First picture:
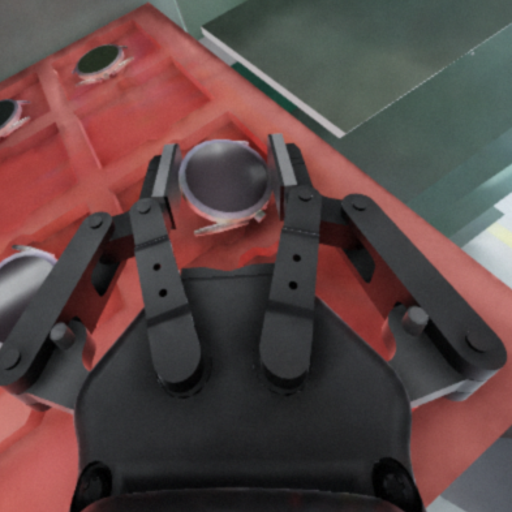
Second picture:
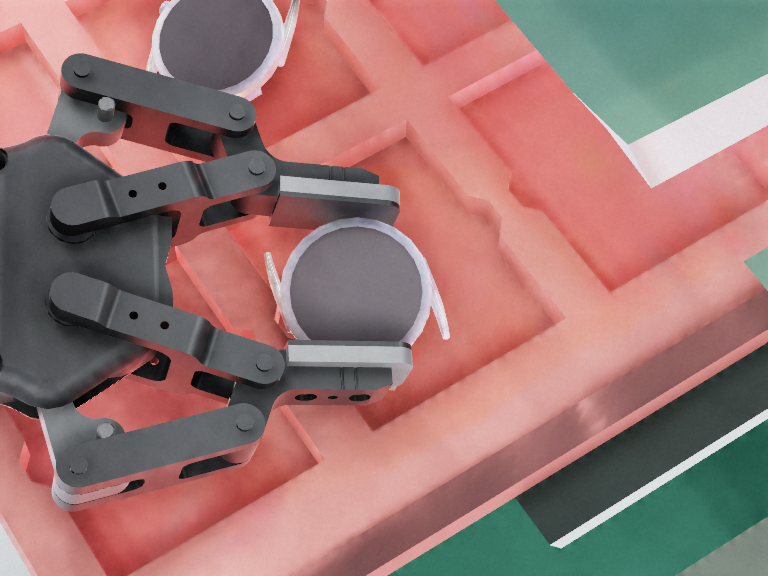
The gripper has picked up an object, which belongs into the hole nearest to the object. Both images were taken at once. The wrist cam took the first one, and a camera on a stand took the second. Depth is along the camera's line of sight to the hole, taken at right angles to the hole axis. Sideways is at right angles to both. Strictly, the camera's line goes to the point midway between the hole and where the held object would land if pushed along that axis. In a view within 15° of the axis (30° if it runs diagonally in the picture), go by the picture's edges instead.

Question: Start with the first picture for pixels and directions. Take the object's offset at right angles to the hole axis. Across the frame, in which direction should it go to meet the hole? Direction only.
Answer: left

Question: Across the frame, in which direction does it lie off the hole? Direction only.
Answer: right

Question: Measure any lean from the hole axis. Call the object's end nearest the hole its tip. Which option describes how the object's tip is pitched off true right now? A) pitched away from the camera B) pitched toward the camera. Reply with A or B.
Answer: A

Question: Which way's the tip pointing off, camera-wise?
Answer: Away from the camera.

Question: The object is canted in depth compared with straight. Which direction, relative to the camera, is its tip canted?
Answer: Away from the camera

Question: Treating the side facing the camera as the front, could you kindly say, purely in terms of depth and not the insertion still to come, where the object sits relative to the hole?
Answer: In front of it

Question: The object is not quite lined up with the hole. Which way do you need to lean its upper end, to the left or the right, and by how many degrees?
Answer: To the left, 19°

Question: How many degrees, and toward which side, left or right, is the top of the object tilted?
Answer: 19 degrees, right
